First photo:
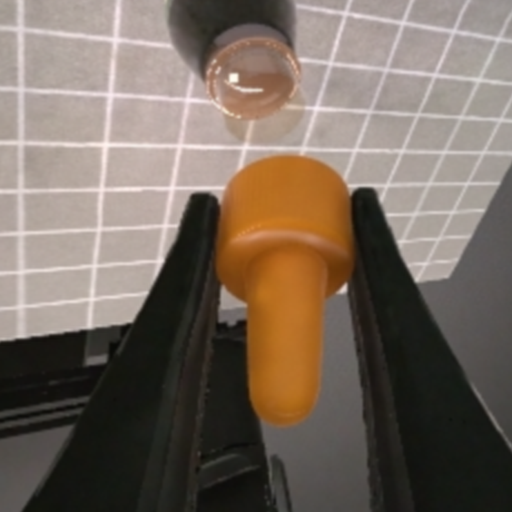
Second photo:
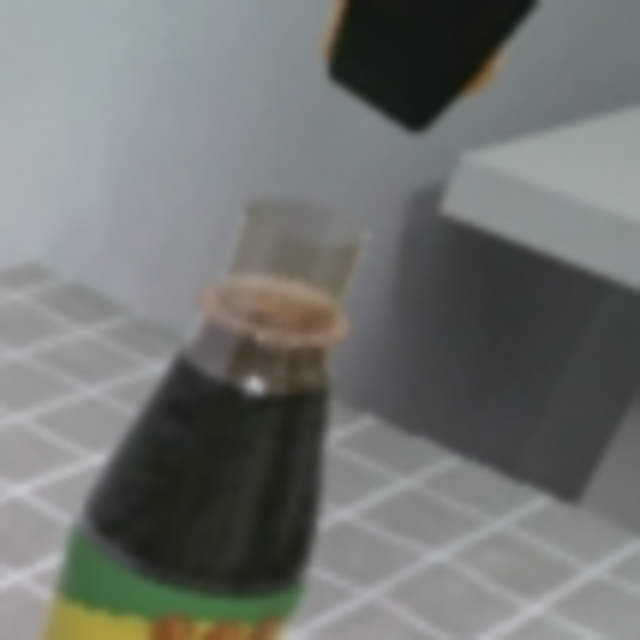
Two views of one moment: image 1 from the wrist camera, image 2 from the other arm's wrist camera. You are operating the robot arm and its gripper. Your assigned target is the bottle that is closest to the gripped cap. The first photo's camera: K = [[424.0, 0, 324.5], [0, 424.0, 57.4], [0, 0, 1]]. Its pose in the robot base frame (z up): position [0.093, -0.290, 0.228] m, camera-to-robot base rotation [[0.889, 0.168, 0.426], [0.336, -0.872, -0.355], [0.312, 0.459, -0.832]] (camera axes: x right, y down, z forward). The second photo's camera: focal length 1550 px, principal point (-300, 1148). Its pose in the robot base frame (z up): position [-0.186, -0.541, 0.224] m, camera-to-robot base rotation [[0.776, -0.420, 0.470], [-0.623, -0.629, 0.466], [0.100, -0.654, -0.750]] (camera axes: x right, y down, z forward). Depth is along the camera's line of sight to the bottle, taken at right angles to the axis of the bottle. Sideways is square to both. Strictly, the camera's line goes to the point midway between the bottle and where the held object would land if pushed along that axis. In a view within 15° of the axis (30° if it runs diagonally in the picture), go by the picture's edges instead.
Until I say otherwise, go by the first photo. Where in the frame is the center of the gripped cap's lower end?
(286, 202)
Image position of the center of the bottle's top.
(256, 85)
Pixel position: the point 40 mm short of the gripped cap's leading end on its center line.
(284, 388)
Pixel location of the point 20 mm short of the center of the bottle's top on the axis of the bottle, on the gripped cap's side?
(269, 120)
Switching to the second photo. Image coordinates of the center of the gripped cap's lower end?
(407, 58)
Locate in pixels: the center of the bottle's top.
(279, 297)
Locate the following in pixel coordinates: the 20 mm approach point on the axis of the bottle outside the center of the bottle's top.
(317, 189)
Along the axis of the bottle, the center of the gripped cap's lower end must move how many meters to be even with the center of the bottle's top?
0.0438 m
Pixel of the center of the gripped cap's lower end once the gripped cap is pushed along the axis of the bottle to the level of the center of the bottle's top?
(313, 309)
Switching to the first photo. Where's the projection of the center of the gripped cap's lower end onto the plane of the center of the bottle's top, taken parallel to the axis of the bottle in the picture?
(255, 105)
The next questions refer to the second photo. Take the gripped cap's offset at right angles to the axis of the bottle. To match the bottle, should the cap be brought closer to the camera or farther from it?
Farther
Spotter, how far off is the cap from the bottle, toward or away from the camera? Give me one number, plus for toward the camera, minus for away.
+2.1 mm
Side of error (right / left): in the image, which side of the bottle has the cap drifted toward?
Right
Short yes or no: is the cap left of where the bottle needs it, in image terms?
No
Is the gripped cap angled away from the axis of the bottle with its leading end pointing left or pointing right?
right
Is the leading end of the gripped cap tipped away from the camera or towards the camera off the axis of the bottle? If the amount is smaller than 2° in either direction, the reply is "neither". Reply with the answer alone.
away
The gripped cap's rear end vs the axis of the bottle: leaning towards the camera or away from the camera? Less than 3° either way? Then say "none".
towards
